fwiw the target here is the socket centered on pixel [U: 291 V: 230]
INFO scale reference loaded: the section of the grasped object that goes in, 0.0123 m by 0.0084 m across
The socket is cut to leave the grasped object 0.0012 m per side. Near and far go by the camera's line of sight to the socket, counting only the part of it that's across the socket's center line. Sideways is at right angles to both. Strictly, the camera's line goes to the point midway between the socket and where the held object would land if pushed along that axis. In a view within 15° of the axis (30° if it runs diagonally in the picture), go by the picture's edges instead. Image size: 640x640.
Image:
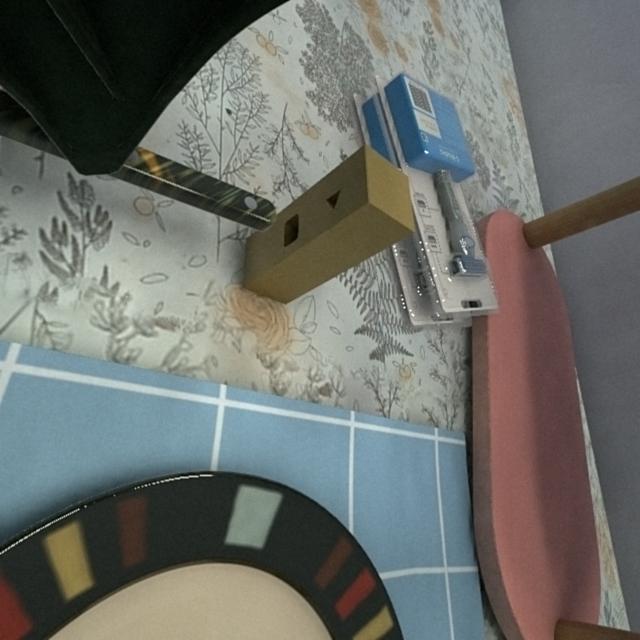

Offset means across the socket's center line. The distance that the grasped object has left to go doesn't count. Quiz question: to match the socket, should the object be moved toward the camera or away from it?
Away from it

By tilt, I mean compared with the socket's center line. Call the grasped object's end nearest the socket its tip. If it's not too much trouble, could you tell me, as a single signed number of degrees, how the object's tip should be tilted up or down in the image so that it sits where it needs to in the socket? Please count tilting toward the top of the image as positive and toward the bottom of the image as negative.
-6°

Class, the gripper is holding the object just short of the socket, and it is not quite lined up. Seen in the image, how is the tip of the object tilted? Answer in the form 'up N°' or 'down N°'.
up 6°

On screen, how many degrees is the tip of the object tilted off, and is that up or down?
6°, up

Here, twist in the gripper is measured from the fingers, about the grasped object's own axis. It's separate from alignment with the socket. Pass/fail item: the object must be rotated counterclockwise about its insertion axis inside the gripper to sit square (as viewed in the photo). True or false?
True

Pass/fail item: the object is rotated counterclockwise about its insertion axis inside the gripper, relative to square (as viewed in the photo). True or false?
False

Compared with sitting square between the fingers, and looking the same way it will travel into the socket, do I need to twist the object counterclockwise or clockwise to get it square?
counterclockwise
